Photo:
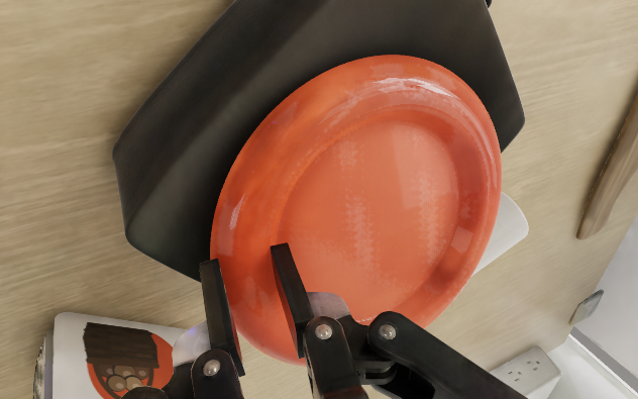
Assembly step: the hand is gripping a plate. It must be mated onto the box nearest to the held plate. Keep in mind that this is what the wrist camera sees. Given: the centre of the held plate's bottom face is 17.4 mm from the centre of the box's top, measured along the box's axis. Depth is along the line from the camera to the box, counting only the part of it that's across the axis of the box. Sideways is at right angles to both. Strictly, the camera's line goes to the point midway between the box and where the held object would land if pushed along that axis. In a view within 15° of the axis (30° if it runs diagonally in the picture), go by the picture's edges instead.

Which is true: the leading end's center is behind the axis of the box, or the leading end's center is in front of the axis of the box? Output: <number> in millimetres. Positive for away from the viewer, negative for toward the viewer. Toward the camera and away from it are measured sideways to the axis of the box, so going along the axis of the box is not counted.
12.0
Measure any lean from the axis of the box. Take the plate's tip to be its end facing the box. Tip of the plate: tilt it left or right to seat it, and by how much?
Right by 7.6°
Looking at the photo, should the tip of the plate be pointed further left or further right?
It should be pointed further right.
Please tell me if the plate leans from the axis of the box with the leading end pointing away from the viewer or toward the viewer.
Away
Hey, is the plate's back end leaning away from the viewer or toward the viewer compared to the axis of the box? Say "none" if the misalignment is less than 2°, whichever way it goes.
Toward
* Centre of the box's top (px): [363, 172]
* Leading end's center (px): [373, 226]
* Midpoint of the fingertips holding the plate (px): [247, 268]
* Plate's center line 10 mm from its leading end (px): [386, 236]
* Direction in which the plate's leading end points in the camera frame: [-0.45, -0.35, 0.82]
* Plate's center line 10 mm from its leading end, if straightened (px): [386, 240]
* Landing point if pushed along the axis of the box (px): [354, 206]
